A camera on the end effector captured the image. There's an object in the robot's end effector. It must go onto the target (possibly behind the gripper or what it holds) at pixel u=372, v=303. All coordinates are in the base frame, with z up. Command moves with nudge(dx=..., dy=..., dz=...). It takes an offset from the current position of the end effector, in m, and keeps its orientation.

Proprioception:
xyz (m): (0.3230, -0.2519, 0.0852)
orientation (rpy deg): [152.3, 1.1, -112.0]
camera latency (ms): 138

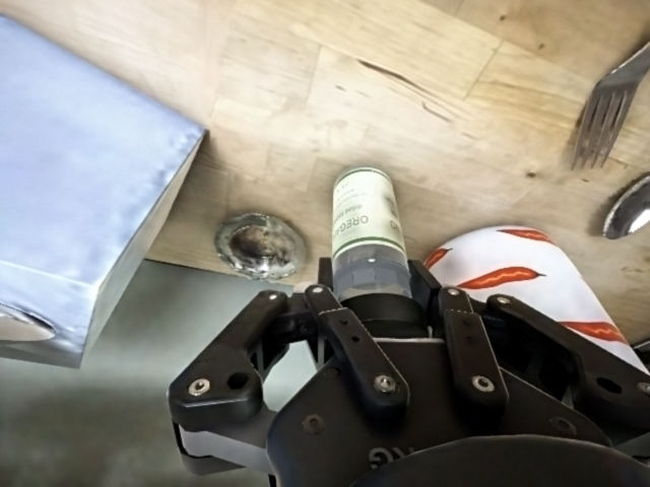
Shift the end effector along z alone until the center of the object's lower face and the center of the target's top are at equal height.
nudge(dx=0.0000, dy=0.0000, dz=-0.0106)
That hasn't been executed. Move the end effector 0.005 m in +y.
nudge(dx=0.0000, dy=0.0050, dz=0.0000)
